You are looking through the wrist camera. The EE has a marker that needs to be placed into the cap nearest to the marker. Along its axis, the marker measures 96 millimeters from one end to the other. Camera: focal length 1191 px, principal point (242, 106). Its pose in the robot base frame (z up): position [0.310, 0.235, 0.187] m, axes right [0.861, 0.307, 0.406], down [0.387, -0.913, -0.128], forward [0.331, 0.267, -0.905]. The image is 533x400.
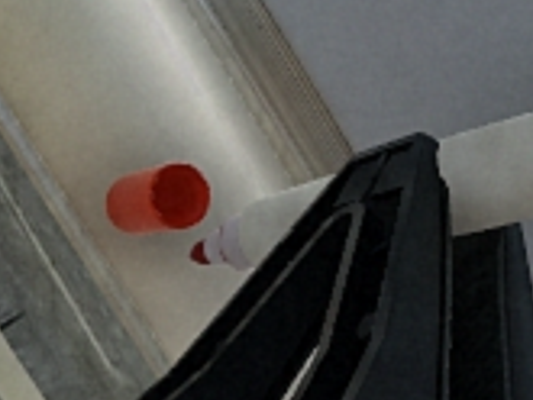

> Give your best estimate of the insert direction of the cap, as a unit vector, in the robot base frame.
[0.00, 0.00, -1.00]
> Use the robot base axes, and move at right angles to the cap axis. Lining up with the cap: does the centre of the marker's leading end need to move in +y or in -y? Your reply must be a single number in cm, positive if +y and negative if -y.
+0.82
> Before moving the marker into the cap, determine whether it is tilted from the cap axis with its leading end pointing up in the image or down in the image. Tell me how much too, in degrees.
down, 6°
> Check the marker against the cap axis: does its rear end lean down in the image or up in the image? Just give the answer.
up
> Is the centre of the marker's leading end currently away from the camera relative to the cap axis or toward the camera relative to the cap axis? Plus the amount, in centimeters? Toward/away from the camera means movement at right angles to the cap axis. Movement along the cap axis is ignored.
away, 0.08 cm
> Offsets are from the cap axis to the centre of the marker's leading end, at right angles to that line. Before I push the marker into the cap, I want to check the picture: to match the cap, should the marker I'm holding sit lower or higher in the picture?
higher
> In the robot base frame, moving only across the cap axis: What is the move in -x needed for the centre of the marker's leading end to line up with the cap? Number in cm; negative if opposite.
+0.48
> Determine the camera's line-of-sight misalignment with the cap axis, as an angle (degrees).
21°
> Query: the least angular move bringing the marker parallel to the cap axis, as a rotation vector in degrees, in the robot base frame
[10, -7, 0]
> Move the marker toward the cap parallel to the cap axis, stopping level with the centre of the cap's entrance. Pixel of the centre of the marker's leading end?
(190, 255)
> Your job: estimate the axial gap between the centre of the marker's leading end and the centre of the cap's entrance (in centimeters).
0.11 cm
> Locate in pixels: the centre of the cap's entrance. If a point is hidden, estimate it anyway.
(179, 195)
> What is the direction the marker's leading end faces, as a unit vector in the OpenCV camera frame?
[-0.56, 0.24, 0.79]
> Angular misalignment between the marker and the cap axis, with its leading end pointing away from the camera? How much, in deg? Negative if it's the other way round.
-11
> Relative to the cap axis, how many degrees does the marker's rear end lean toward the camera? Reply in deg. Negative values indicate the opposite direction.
-11
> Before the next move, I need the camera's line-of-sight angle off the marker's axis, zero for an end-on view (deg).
33°
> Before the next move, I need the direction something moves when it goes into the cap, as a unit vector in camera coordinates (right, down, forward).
[-0.41, 0.13, 0.90]
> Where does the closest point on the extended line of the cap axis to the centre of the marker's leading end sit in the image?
(182, 195)
